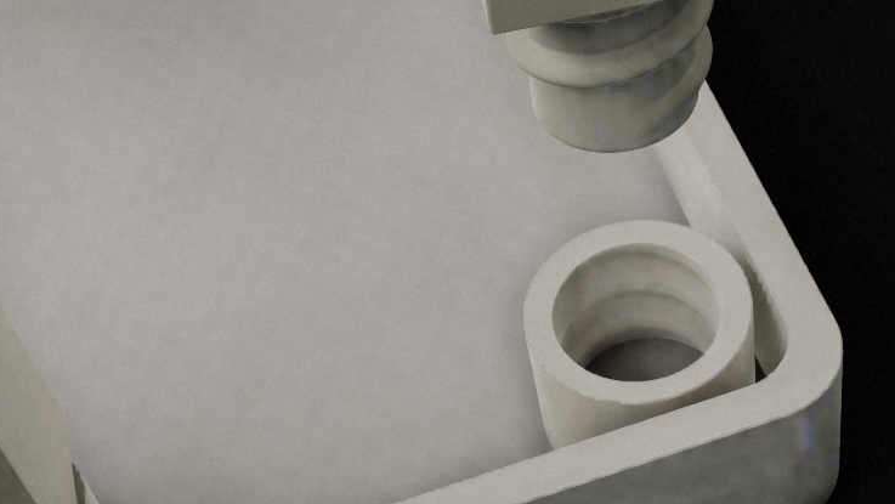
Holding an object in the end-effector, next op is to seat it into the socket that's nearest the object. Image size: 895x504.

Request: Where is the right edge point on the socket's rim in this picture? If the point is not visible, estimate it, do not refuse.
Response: (722, 300)
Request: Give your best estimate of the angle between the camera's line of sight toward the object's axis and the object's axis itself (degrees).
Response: 49
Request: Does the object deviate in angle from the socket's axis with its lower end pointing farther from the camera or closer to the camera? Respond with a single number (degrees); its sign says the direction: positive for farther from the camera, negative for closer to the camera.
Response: -6
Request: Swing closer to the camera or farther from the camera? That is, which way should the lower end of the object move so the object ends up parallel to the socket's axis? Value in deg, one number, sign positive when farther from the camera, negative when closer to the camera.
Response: +6
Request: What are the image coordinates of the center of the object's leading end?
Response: (615, 100)
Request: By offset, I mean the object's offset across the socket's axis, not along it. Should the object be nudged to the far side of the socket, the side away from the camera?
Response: Yes
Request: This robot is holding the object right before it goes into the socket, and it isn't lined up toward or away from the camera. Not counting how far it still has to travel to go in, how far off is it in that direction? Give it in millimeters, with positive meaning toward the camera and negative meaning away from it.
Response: +3 mm
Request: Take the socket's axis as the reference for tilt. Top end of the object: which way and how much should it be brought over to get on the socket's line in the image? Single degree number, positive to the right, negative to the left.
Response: -2°
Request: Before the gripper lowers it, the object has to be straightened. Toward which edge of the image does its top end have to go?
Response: Left
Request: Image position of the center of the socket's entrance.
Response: (636, 310)
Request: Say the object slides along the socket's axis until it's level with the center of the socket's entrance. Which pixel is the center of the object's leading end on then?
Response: (641, 325)
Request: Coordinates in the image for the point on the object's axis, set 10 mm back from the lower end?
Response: (610, 37)
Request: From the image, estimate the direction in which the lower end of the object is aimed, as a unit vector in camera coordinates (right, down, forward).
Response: [0.16, 0.65, 0.74]
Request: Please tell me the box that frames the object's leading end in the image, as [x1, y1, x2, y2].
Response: [533, 47, 699, 157]
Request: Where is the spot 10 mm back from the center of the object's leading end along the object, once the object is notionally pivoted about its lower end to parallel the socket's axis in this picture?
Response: (608, 42)
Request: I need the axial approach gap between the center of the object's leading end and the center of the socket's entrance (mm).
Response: 47
